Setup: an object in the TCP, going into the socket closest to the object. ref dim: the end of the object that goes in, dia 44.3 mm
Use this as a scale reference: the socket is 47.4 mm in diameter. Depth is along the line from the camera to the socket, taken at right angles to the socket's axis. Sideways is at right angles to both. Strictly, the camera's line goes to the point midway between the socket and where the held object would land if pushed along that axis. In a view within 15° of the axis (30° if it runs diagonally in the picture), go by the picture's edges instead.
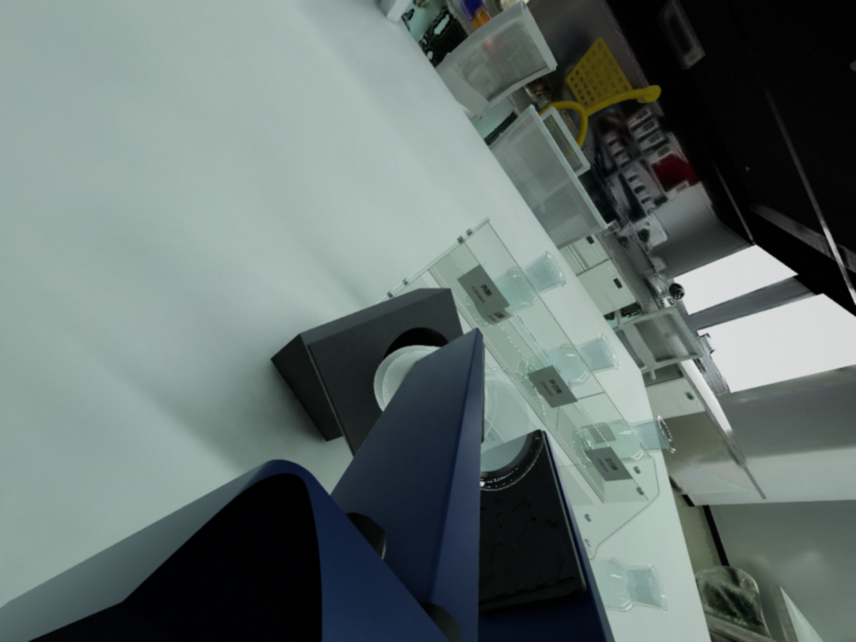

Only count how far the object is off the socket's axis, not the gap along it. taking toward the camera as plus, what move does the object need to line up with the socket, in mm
-2.1 mm

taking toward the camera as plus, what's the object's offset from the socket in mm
+2.1 mm

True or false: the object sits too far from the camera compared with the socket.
False

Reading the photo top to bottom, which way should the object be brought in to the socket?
Toward the top

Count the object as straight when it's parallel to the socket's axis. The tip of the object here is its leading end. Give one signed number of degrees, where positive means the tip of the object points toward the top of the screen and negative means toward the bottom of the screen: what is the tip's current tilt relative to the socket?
-3

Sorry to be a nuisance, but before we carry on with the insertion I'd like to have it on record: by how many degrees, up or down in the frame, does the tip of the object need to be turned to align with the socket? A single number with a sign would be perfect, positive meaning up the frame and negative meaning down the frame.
+3°

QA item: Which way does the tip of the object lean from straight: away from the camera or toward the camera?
The tip leans 11° away from the camera.

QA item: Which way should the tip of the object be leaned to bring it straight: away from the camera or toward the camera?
The tip should be leaned 11° toward the camera.

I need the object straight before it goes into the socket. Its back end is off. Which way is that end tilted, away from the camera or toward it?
Toward the camera.
